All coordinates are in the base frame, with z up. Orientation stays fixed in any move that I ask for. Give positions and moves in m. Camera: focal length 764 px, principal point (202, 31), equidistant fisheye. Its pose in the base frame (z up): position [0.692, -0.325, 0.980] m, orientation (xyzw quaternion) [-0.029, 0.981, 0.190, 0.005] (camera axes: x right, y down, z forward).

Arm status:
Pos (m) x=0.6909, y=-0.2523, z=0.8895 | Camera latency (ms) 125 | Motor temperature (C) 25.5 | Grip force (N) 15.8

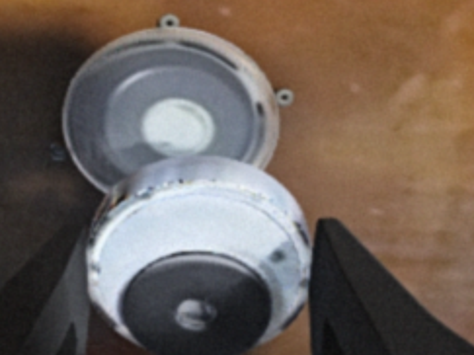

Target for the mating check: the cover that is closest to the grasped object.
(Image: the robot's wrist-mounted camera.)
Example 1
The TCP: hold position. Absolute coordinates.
x=0.6909, y=-0.2523, z=0.8895
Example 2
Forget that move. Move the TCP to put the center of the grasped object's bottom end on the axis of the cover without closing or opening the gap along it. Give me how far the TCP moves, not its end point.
x=0.0055, y=-0.0024, z=0.0000
